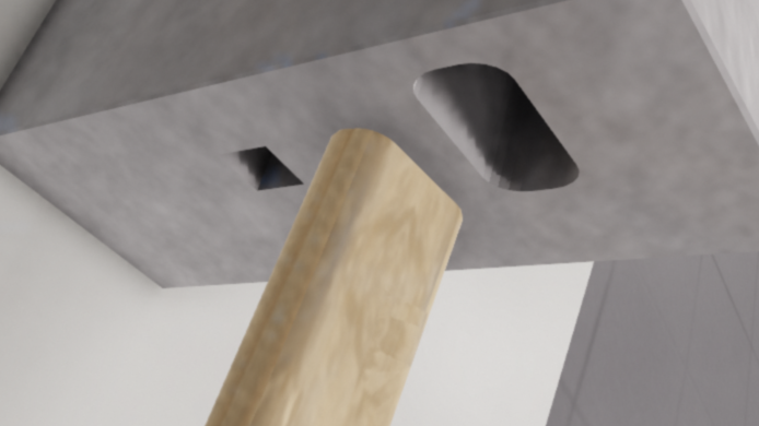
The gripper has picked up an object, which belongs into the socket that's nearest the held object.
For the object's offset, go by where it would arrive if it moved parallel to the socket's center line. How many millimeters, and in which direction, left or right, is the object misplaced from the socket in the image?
12 mm, left
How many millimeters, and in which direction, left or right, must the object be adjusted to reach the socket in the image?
12 mm, right
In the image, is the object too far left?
Yes
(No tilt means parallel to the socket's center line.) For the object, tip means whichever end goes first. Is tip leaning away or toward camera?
toward
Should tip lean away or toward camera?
away
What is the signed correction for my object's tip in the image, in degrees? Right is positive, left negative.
-5°
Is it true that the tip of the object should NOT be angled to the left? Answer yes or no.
no
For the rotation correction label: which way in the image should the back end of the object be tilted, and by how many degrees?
Right, 5°
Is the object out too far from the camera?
Yes
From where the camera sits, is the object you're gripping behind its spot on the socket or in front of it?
Behind
